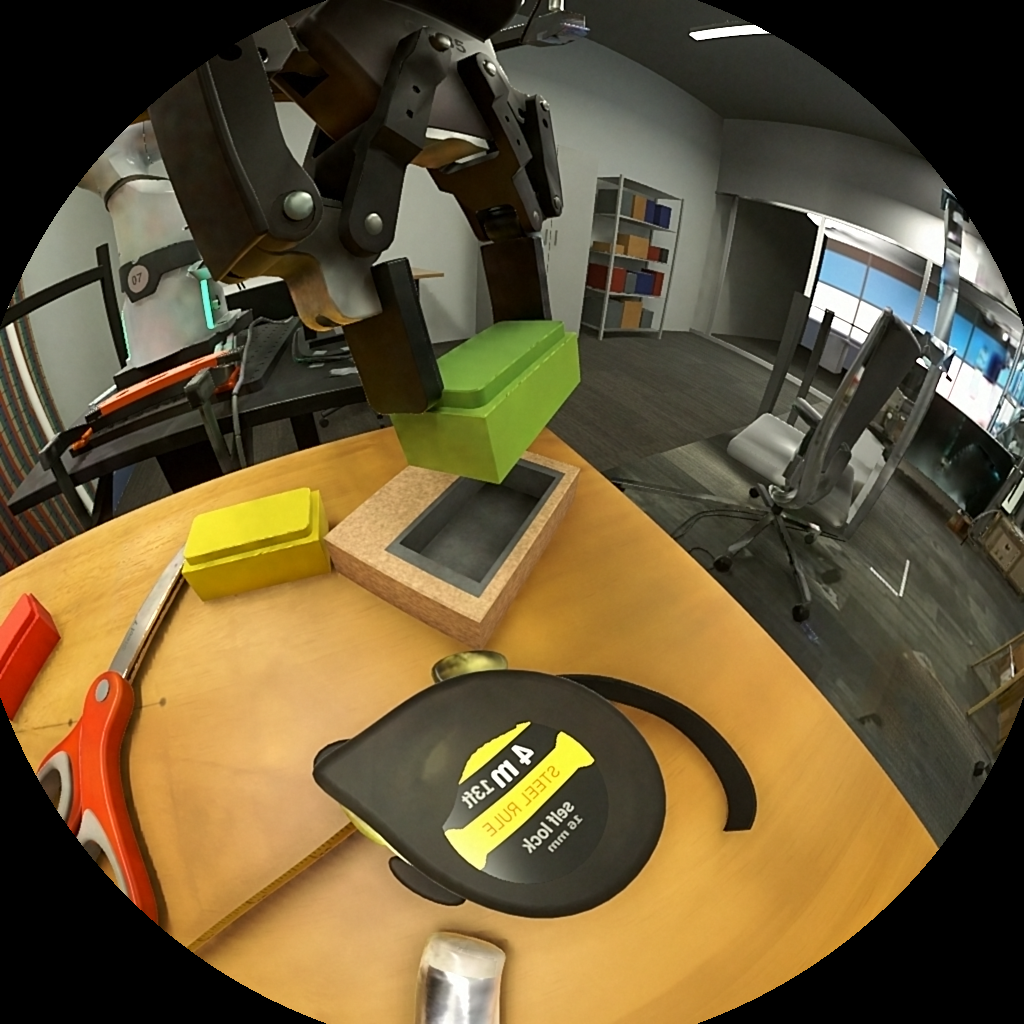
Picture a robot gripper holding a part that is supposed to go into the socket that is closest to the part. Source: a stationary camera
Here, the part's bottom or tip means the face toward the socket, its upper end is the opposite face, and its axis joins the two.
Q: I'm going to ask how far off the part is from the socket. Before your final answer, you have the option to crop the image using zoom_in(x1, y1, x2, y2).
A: zoom_in(310, 310, 700, 700)
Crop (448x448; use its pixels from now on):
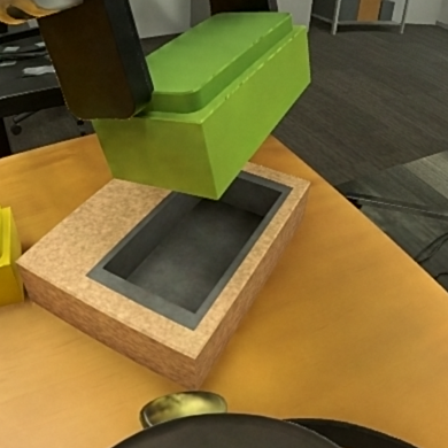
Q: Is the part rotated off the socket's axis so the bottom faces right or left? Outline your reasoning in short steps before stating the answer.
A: Bottom at (222, 122)
20 mm back along its center line: (210, 56)
If it were straight, that would be at (226, 55)
The difference has a component of 15.9 px left
At about 3.83 px/mm, that's 15.9 / 3.83 = 4.2 mm
Its upper end leans asin(4.2 / 20) = 12° that way, so its bottom points right
Answer: right
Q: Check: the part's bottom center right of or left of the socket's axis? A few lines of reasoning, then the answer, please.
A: Bottom at (222, 122), socket at (201, 226)
Gap along the axis ≈ 39.0 mm
Pushed straight in, it lands at (217, 226)
Its miss has a component of 16.3 px right
Scale that way ≈ 2.97 px/mm
Offset = 16.3 / 2.97 = 5.5 mm
Answer: right
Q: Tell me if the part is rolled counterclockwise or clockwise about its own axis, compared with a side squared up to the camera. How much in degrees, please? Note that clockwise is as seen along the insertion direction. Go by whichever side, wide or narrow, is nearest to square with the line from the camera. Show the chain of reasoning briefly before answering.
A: Across its bottom, its midline runs from (177, 117) to (274, 128)
Square to the camera, that would run from (168, 132) to (277, 112)
So it's rolled about 33° clockwise
Answer: 33° clockwise
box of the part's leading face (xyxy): [111, 75, 311, 200]
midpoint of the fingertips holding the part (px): (197, 77)
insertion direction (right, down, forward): [-0.06, 0.75, 0.66]
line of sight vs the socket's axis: 49°
